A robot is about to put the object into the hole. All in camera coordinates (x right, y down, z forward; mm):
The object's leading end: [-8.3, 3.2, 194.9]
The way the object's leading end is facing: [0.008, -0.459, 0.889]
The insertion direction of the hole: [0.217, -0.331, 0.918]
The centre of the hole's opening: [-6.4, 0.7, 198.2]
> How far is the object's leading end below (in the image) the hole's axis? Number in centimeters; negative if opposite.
0.1
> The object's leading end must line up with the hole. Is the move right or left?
right
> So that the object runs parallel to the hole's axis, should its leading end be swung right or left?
right
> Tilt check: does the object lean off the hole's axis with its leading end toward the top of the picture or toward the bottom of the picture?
up
